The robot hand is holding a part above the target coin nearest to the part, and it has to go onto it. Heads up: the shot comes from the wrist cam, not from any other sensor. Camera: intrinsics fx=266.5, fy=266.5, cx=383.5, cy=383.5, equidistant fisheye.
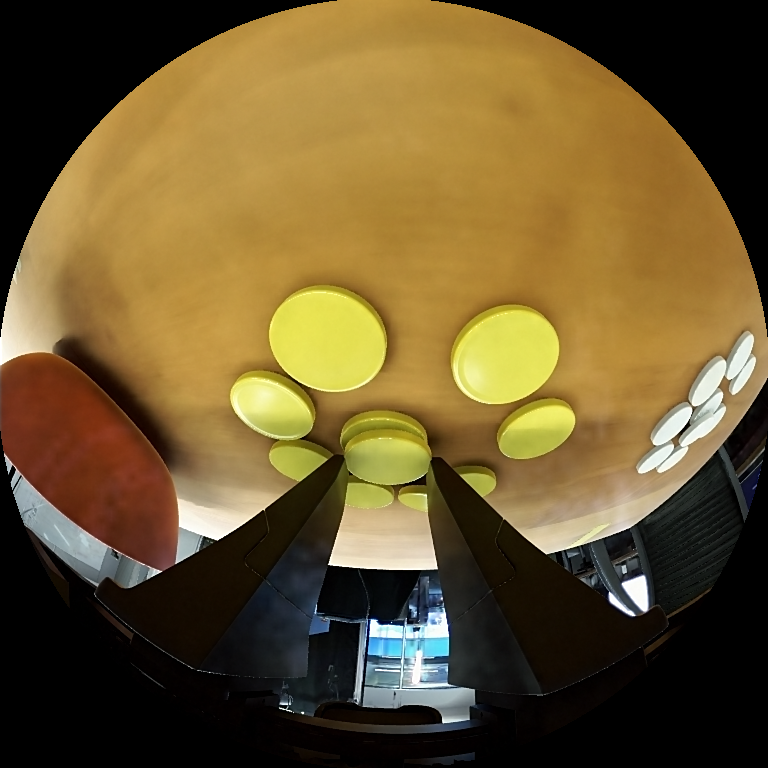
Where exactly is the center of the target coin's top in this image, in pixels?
[383, 447]
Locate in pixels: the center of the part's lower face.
[387, 455]
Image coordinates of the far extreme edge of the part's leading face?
[386, 476]
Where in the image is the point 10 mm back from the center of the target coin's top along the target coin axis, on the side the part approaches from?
[381, 474]
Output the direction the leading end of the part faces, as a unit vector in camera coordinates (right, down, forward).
[0.05, -0.65, 0.76]
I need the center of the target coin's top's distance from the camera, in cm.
8.7 cm
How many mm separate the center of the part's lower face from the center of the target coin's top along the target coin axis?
1.1 mm
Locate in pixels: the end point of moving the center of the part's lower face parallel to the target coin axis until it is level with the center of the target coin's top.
[388, 452]
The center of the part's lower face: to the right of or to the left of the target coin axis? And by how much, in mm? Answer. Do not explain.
1.7 mm right
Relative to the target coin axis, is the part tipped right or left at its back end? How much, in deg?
1° right
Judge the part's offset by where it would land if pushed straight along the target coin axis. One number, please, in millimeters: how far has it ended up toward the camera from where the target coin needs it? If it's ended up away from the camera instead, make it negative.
-2.8 mm
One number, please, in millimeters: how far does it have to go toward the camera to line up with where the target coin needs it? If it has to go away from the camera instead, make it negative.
+2.8 mm
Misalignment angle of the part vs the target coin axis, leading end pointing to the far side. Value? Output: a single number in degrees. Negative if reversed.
1
